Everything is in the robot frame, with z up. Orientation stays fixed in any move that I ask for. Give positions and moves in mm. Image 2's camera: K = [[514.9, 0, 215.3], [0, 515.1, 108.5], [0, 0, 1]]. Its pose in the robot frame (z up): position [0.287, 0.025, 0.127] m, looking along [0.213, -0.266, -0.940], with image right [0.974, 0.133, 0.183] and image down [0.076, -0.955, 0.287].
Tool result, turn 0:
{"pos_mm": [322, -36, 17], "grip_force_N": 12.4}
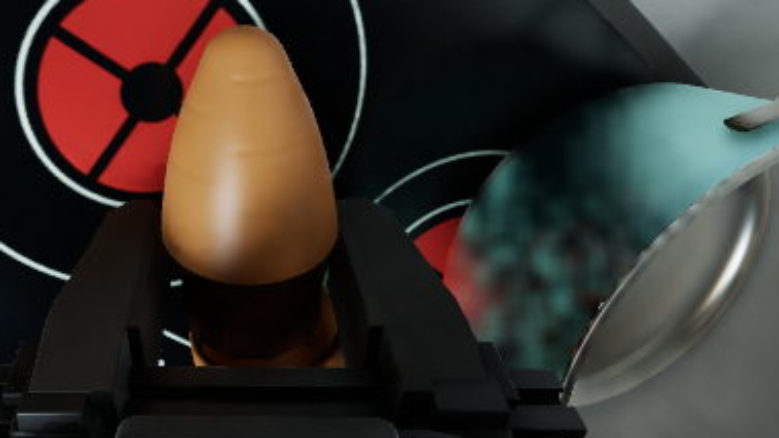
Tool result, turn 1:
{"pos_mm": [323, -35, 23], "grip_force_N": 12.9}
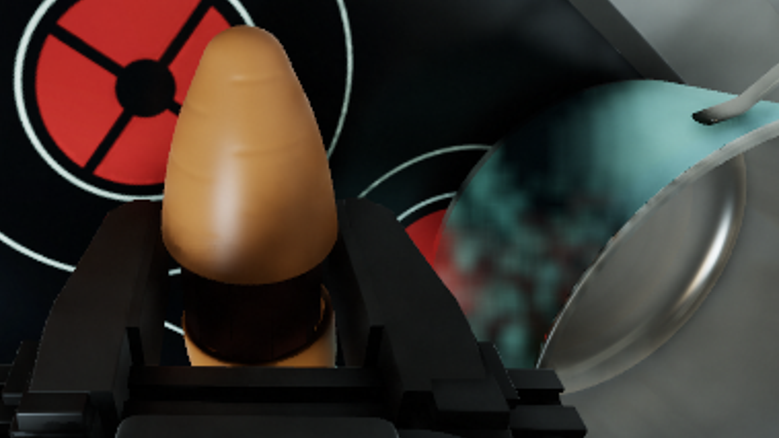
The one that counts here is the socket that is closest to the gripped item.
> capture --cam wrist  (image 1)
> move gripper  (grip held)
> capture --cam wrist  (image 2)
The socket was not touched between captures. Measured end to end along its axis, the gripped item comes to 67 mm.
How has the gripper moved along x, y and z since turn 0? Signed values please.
[1, 1, 6]
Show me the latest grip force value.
12.9 N
